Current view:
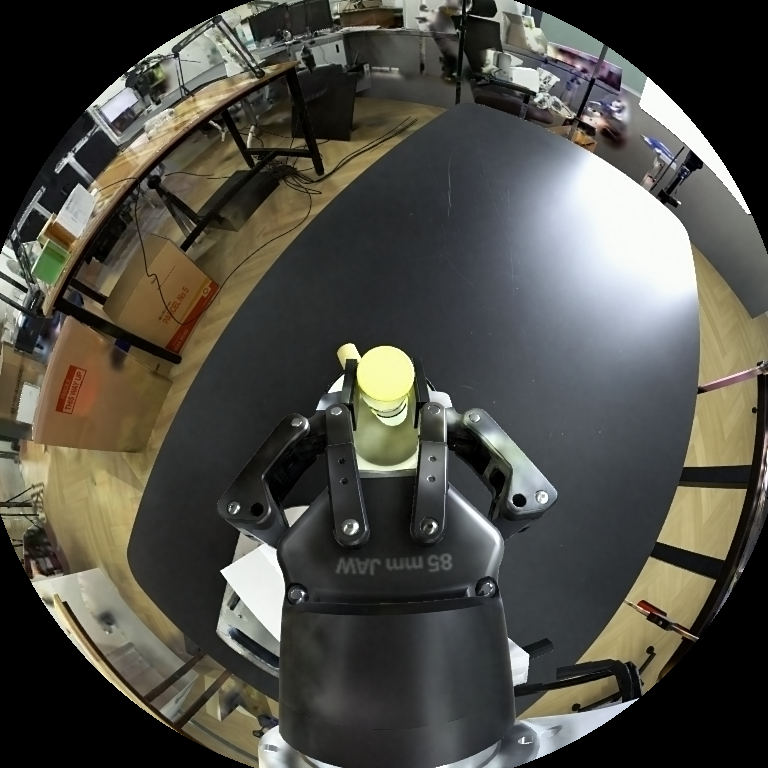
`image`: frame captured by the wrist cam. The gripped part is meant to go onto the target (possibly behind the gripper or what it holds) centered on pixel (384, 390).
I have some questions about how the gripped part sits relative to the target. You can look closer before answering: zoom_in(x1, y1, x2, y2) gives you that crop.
zoom_in(340, 340, 440, 440)
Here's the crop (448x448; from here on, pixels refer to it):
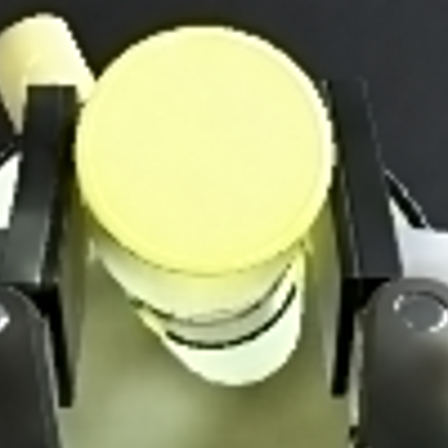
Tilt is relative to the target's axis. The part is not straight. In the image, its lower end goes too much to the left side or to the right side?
left
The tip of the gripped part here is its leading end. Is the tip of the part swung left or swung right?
It's swung left.
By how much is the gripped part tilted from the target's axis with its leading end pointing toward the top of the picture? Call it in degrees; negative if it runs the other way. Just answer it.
-1
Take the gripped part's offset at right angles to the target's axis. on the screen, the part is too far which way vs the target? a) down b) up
b
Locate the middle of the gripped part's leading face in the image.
[195, 204]
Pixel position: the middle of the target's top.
[200, 227]
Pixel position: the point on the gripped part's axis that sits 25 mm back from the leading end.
[203, 157]
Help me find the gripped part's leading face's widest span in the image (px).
219 px
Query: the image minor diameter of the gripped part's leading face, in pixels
212 px
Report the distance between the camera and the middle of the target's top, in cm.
17.5 cm
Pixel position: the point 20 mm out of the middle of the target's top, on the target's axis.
[189, 197]
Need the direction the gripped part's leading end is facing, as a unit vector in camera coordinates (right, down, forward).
[-0.04, 0.23, 0.97]
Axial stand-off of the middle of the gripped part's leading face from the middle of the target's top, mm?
Unclear when looking along the axis: about 0 to 10 mm. A side view would help.
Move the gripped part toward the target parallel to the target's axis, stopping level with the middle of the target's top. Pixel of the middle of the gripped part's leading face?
[197, 209]
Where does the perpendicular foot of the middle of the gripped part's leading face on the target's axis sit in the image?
[198, 223]
